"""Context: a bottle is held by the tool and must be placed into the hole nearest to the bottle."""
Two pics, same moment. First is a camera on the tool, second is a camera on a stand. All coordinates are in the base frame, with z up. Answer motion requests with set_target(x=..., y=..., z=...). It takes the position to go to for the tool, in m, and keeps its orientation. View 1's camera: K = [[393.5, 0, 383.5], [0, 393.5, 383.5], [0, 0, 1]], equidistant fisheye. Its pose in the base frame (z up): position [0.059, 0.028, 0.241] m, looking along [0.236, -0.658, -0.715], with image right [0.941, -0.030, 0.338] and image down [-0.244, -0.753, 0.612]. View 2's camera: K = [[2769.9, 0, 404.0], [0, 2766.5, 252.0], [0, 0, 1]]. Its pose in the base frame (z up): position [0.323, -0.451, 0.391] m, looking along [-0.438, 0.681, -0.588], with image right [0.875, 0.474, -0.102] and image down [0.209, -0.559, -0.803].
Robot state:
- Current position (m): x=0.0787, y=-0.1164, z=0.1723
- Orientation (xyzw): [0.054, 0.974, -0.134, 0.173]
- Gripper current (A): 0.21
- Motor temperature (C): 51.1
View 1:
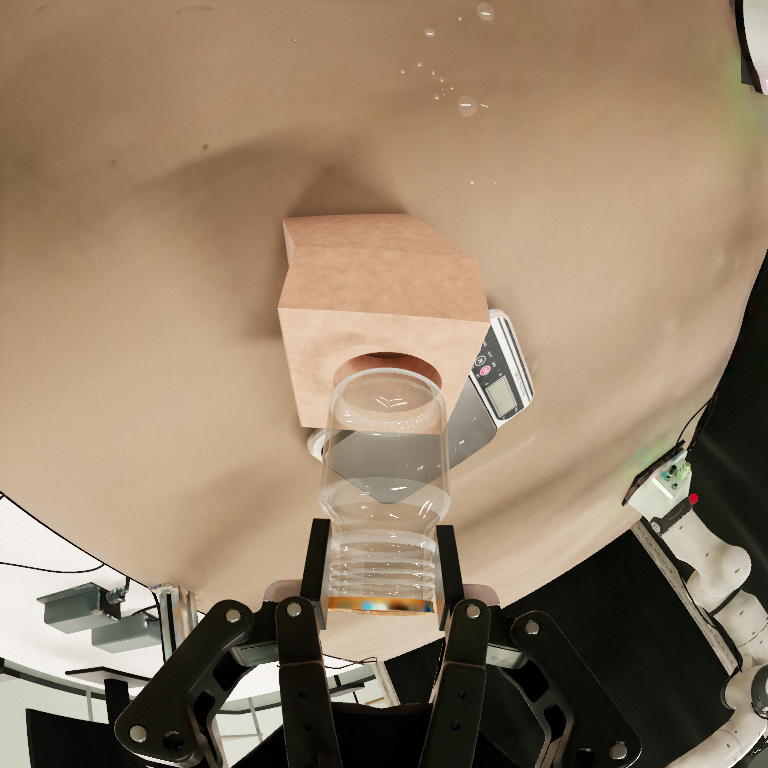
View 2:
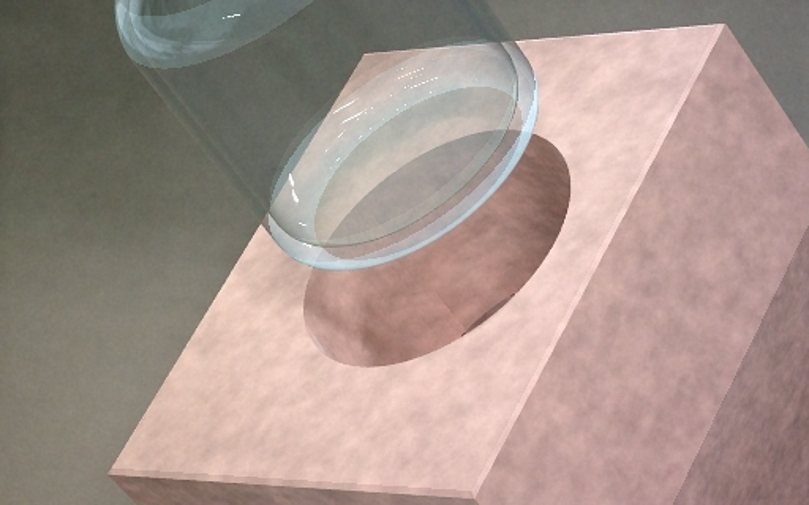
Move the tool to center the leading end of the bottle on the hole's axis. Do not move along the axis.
set_target(x=0.0785, y=-0.1232, z=0.1703)

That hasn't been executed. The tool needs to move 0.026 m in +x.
set_target(x=0.1047, y=-0.1164, z=0.1723)
